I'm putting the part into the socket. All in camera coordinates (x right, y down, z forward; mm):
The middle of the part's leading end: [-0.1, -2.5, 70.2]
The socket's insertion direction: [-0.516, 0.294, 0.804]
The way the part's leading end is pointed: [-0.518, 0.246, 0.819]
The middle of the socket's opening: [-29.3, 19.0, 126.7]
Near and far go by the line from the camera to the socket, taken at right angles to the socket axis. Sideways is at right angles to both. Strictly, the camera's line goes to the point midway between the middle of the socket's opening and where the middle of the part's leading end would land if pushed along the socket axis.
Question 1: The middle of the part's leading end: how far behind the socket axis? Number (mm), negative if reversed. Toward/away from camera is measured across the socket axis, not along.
-4.6

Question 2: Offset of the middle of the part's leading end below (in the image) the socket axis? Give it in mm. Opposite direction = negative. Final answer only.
-4.2

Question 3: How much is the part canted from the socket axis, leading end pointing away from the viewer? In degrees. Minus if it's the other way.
2

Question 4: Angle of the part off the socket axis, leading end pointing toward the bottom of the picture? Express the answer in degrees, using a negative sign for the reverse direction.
-2
